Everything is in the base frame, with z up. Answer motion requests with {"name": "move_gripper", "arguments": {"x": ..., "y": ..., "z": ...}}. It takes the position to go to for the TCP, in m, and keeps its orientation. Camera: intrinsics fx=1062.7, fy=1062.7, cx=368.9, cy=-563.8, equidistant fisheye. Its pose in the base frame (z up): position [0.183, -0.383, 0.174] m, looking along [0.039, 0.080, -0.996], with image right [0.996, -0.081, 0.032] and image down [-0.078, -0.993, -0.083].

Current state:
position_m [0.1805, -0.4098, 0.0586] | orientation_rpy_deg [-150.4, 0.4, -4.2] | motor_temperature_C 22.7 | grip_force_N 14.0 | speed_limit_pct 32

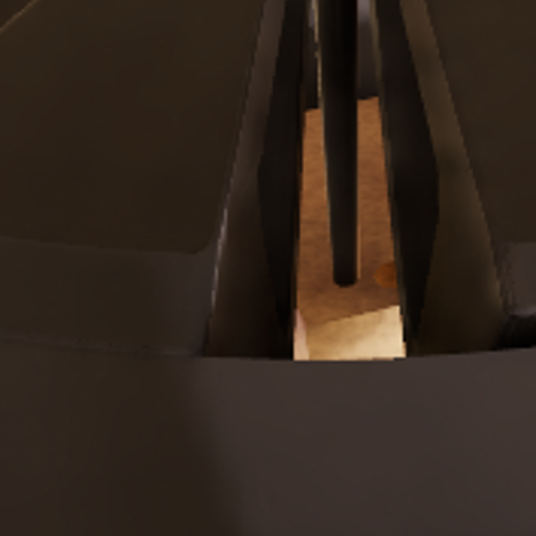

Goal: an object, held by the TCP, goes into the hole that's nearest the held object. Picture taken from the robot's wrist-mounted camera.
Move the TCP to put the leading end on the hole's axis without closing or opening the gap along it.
{"name": "move_gripper", "arguments": {"x": 0.1873, "y": -0.4098, "z": 0.0560}}
